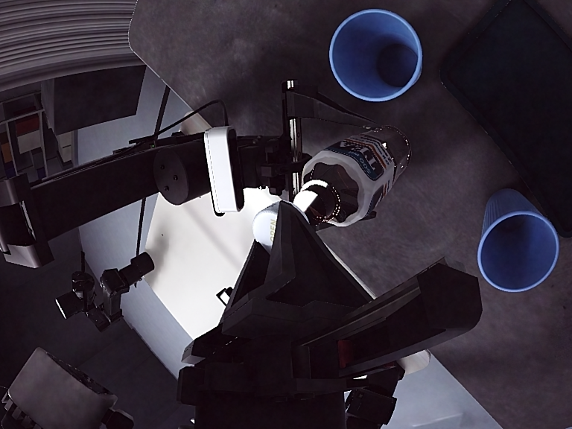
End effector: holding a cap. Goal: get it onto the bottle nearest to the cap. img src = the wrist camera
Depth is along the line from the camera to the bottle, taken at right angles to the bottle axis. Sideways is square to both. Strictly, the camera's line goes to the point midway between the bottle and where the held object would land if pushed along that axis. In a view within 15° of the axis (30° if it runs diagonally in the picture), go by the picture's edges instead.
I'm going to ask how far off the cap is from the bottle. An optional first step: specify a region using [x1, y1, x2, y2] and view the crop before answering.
[250, 180, 350, 280]
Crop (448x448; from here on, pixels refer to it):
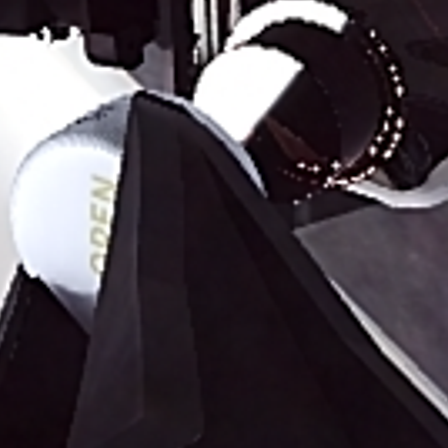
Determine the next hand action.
It's lined up and straight, so slide it straight on.
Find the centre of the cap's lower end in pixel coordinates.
[170, 199]
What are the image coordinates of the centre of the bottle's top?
[264, 126]
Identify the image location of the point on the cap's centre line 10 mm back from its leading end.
[125, 232]
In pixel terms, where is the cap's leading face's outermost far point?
[105, 247]
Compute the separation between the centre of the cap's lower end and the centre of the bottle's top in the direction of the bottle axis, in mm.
25.2
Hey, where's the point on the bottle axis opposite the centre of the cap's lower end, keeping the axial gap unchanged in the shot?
[168, 197]
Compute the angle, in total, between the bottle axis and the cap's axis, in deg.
0
